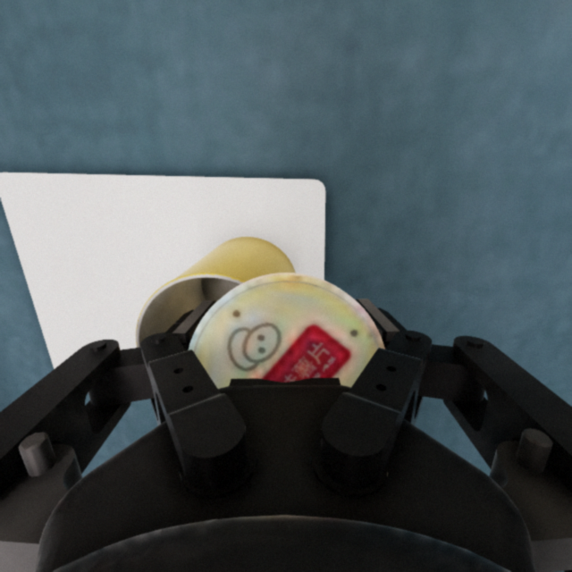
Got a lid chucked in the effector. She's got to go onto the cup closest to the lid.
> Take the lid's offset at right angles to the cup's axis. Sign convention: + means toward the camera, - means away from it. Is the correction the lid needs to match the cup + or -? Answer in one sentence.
The correction is -.
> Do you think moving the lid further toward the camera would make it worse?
Yes
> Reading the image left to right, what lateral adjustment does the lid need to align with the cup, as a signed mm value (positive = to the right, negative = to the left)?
-29 mm
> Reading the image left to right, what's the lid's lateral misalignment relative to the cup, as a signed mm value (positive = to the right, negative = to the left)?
+29 mm
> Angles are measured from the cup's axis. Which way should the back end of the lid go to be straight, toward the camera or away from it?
Away from the camera, by 13°.
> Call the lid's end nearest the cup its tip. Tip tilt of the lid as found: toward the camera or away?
As found, the tip is tilted 13° away from the camera.
